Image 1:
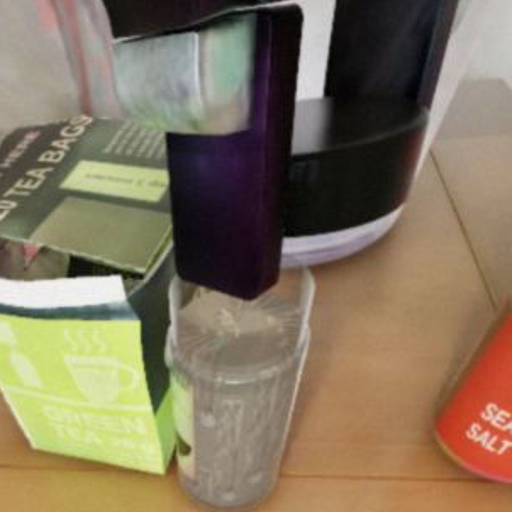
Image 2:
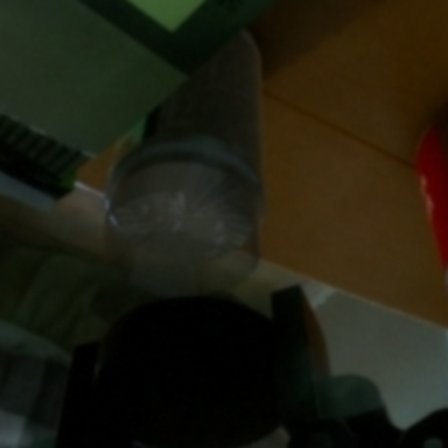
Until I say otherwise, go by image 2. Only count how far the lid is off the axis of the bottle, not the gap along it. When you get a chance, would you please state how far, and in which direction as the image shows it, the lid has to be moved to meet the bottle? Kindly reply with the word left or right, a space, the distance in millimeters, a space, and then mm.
left 5.8 mm
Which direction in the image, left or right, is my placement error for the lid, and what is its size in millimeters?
Right, 5.8 mm
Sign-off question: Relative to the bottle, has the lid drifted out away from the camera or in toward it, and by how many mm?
Out away from the camera, 11.3 mm
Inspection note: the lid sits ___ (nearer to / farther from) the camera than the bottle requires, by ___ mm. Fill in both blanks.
Farther from, 11.3 mm
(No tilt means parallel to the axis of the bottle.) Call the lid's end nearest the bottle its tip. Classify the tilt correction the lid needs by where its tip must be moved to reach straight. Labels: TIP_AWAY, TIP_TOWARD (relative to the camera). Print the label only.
TIP_TOWARD
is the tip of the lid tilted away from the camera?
yes
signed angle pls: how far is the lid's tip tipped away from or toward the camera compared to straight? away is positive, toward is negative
+8.3°
